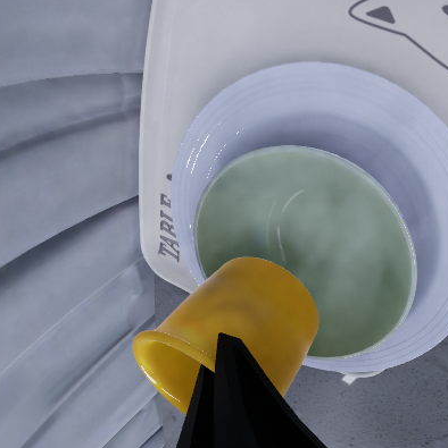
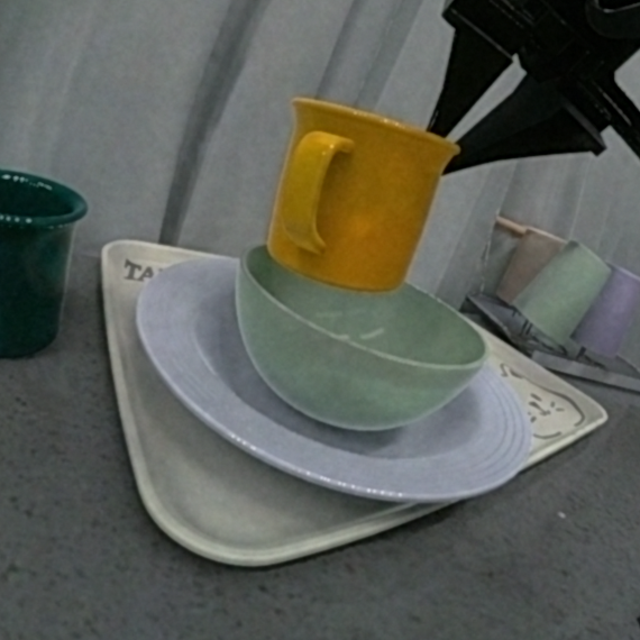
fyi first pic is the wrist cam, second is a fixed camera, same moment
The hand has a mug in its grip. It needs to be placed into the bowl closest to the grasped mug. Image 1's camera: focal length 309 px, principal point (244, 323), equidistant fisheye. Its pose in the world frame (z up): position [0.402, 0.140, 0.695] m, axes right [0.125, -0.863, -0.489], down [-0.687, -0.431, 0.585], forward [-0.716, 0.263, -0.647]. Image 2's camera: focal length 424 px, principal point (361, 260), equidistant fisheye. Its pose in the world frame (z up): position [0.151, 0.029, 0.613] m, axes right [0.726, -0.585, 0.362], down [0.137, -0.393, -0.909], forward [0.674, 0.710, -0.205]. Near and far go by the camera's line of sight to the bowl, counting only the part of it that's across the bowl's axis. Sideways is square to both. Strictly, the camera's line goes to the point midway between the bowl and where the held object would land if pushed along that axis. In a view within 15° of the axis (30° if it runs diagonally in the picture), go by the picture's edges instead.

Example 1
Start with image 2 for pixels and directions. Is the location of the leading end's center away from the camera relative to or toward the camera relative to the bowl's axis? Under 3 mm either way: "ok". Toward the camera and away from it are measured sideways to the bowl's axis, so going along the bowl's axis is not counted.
toward
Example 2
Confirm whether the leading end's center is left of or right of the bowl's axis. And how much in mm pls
left, 21.5 mm
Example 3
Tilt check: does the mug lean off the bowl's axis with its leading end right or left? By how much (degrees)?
right, 5 deg
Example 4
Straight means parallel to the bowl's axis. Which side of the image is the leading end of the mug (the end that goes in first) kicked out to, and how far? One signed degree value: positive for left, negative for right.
-5°
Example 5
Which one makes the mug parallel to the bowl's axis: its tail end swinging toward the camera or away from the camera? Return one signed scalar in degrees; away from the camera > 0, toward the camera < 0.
+4
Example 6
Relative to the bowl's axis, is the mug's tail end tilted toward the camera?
yes
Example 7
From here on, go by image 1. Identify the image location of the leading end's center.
(265, 305)
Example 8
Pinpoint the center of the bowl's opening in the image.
(292, 268)
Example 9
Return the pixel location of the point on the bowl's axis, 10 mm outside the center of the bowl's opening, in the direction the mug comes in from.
(285, 277)
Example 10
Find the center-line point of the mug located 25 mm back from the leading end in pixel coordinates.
(244, 333)
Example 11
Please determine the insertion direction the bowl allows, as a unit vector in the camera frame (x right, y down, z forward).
[0.49, -0.58, 0.65]
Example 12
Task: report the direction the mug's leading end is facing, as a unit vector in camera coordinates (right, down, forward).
[0.51, -0.65, 0.57]
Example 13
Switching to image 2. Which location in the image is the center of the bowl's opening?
(369, 295)
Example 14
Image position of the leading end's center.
(335, 264)
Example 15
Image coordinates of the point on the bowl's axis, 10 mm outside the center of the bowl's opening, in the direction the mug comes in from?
(376, 278)
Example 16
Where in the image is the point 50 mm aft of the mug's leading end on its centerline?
(364, 164)
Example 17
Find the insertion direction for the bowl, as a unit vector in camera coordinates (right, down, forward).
[-0.36, 0.91, 0.20]
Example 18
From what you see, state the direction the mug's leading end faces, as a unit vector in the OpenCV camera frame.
[-0.28, 0.92, 0.27]
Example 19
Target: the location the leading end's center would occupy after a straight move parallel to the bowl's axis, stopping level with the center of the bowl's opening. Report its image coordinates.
(327, 285)
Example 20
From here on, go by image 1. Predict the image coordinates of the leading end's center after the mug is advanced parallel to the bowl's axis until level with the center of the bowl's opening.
(274, 294)
